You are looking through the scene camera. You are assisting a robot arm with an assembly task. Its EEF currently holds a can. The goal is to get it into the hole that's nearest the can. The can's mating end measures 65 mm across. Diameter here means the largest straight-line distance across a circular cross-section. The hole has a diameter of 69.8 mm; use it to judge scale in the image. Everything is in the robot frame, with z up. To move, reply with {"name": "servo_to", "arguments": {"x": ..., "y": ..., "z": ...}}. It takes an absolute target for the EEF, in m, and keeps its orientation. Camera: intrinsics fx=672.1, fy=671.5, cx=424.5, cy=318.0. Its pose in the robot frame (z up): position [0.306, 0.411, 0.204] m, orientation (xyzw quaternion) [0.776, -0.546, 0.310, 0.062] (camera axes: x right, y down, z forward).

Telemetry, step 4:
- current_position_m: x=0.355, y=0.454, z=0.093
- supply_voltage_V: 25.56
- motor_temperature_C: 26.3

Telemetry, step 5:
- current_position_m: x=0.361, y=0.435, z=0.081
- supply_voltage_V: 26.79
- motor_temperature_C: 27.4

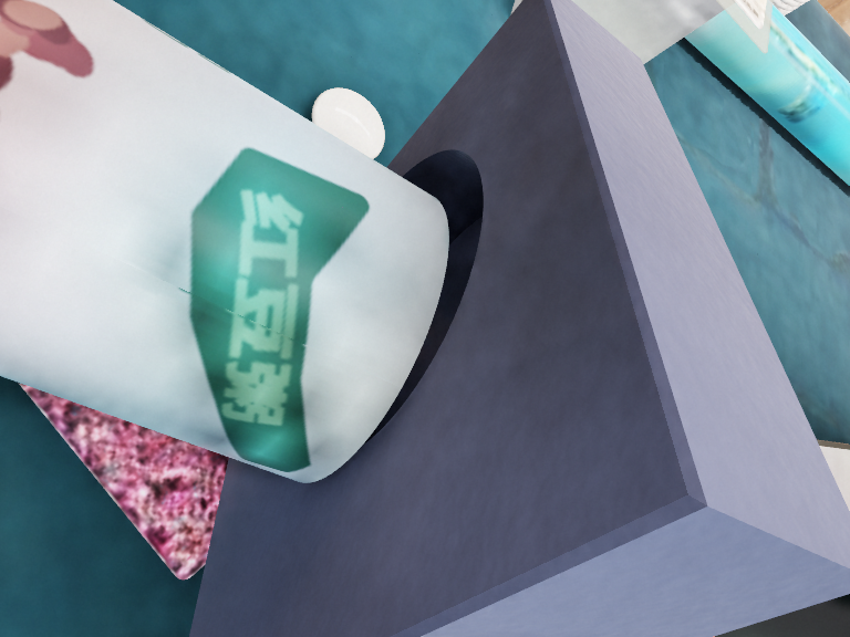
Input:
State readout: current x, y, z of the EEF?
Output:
x=0.361, y=0.435, z=0.081
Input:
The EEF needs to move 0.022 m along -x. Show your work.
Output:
Now at x=0.361, y=0.435, z=0.081
Move by x=-0.022, y=0.000, z=0.000
x: 0.361 - 0.022 = 0.339
y: 0.435 + 0.000 = 0.435
z: 0.081 + 0.000 = 0.081
=> {"name": "servo_to", "arguments": {"x": 0.339, "y": 0.435, "z": 0.081}}
